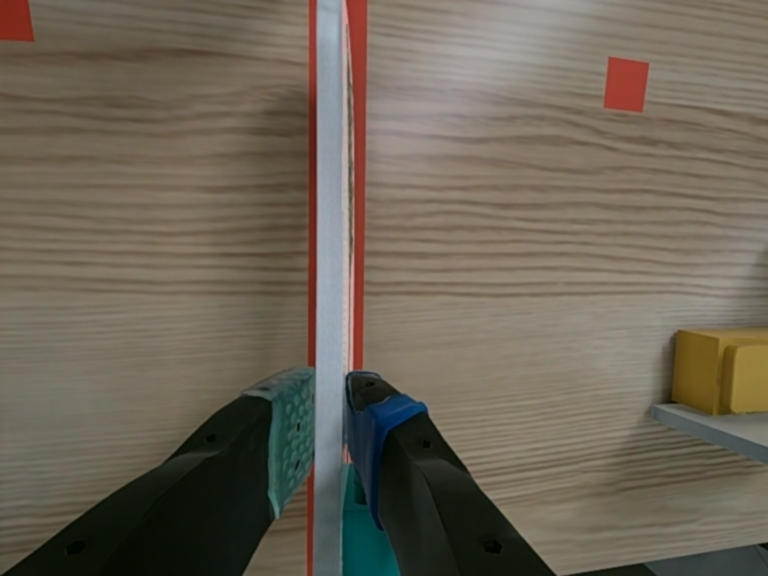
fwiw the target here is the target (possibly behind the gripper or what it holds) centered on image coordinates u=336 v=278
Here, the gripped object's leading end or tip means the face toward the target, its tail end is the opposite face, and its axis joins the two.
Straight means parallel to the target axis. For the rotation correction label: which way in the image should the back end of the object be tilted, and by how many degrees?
Right, 10°
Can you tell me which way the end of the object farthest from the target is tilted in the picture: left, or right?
Left
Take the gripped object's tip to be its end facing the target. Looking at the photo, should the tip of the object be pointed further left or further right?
It should be pointed further left.
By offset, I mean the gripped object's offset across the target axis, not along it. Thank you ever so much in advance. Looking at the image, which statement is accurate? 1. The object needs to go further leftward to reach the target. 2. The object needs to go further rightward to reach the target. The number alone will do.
1
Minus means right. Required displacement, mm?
1.1 mm
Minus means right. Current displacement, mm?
-1.1 mm
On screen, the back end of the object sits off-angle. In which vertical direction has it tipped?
Up
